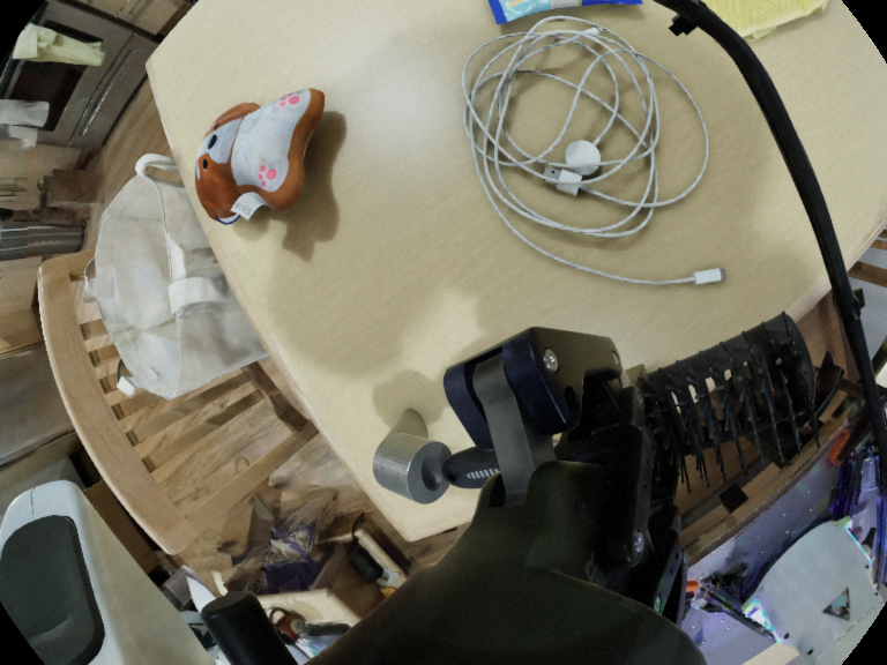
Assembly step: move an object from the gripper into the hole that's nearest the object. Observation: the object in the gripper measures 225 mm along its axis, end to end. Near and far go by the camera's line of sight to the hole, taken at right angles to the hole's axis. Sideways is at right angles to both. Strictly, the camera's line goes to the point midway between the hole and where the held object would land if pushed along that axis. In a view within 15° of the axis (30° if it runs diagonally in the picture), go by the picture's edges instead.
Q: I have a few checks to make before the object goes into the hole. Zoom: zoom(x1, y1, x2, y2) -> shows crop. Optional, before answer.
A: zoom(360, 420, 490, 550)
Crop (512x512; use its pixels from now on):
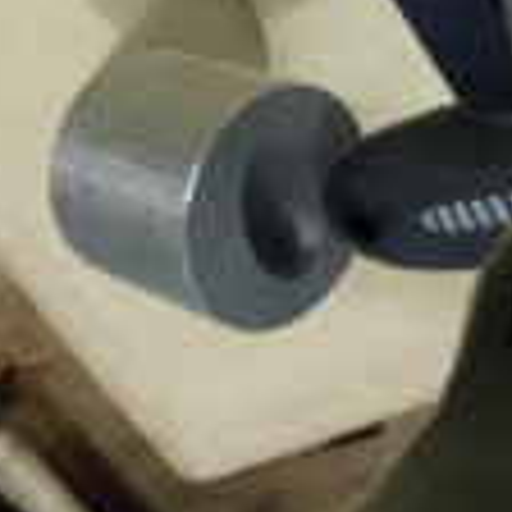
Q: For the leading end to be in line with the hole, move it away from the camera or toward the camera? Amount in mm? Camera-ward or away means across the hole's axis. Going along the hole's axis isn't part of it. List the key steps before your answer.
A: Leading end at (329, 215), hole at (283, 210)
Gap along the axis ≈ 2.1 mm
Pushed straight in, it lands at (320, 213)
Its miss has a component of 35.8 px away from the camera
Scale that way ≈ 3.85 px/mm
Offset = 35.8 / 3.85 = 9.3 mm
=> 9.3 mm toward
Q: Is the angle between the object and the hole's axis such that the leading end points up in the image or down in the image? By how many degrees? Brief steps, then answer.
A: Leading end at (329, 215)
30 mm back along its center line: (458, 190)
If it were straight, that would be at (463, 255)
The difference has a component of 60.7 px up in the image
At about 6.09 px/mm, that's 60.7 / 6.09 = 10.0 mm
Its back end leans asin(10.0 / 30) = 19° that way, so its leading end points down in the image
=> 19° down
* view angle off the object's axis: 45°
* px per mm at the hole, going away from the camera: 4.0
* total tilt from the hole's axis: 21°
